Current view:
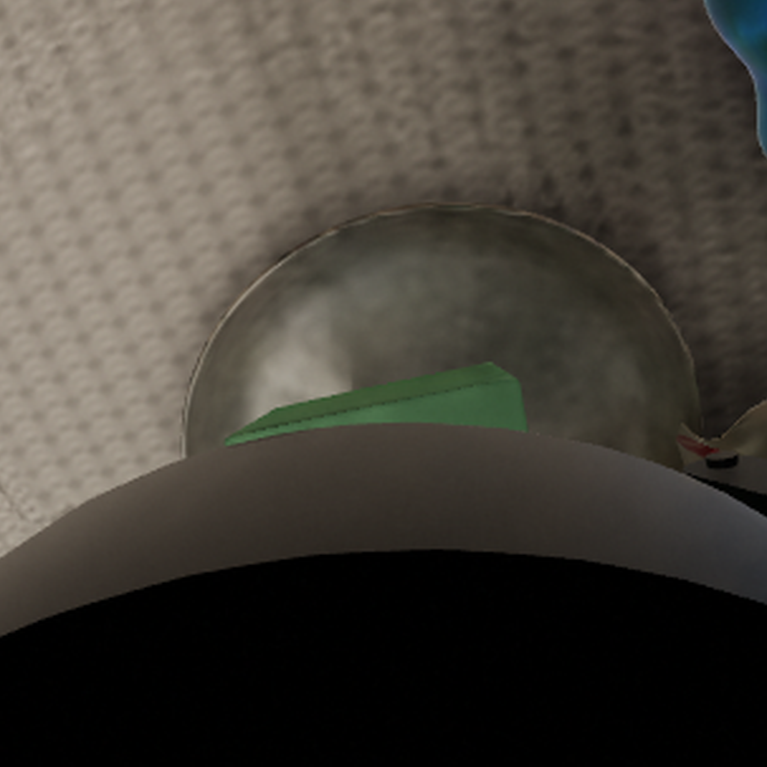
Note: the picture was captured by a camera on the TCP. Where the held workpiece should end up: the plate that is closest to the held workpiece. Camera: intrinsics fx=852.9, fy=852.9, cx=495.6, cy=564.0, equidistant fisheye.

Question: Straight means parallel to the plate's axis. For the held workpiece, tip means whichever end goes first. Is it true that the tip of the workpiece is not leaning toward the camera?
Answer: Yes

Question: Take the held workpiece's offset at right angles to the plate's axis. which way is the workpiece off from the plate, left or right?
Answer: left

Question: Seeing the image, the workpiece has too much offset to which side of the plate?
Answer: The left

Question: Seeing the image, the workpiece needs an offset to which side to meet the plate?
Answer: The right

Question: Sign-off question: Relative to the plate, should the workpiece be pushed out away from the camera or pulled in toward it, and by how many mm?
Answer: Out away from the camera, 12 mm

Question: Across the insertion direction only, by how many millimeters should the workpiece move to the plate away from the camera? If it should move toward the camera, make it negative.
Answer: +12 mm
